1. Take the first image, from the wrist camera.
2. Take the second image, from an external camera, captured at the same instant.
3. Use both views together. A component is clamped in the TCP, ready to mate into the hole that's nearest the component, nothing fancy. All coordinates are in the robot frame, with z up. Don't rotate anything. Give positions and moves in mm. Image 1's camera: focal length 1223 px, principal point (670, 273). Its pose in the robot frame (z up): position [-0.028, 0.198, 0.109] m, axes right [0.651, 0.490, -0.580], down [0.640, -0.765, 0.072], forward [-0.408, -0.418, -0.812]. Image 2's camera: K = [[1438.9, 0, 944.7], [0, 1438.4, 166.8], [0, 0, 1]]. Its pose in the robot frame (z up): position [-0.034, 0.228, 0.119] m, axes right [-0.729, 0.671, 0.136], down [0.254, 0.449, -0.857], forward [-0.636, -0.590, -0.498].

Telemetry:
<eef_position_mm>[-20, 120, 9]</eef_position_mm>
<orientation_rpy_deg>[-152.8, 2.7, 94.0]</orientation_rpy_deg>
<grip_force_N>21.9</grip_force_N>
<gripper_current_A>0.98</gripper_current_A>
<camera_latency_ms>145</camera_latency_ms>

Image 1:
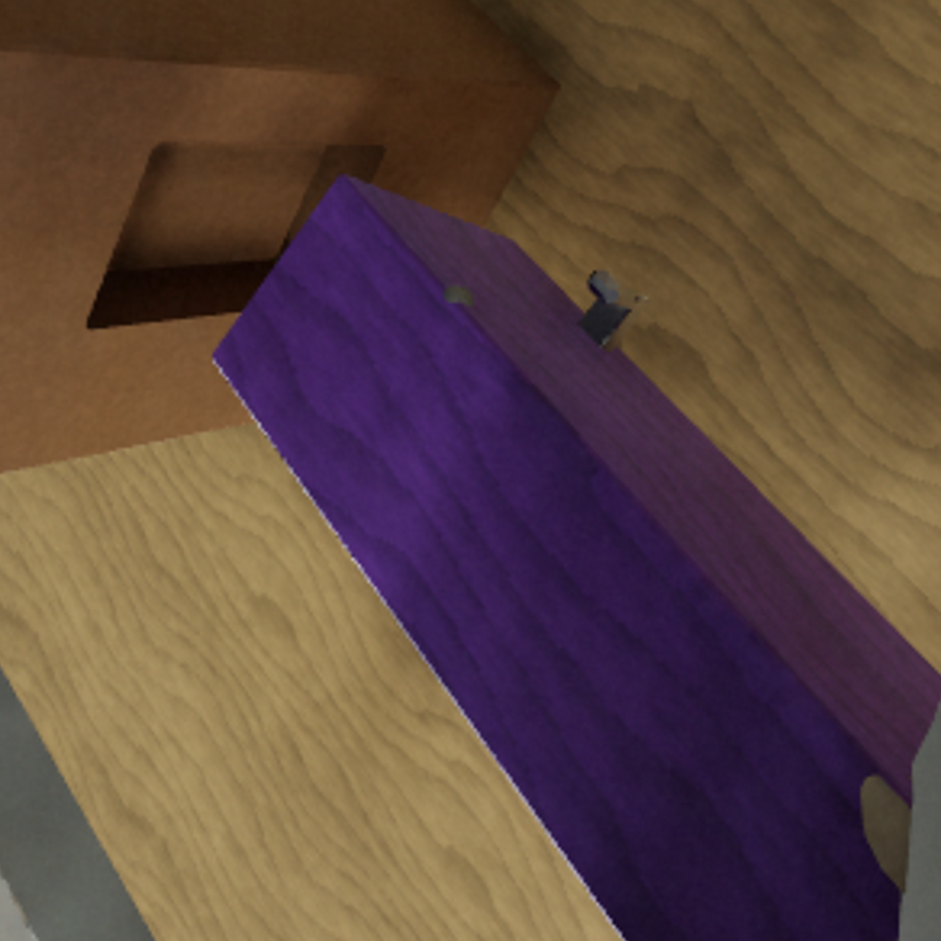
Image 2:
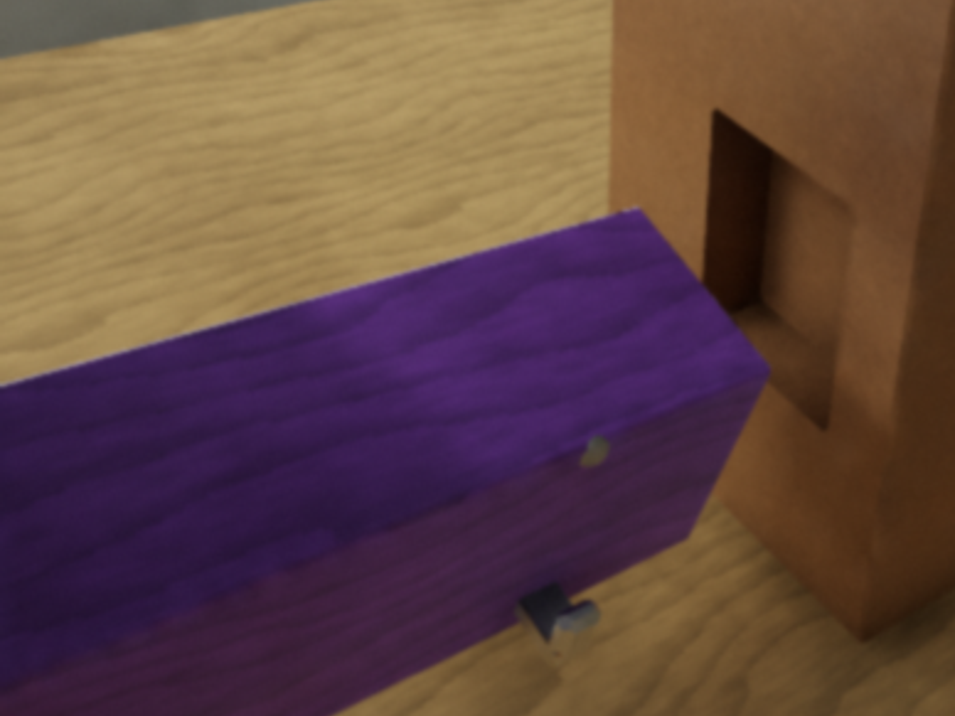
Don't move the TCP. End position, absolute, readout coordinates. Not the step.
[-20, 120, 9]
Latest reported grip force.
21.9 N
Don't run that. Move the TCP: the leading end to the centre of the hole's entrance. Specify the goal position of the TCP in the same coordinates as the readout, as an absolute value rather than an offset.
[-40, 114, 14]
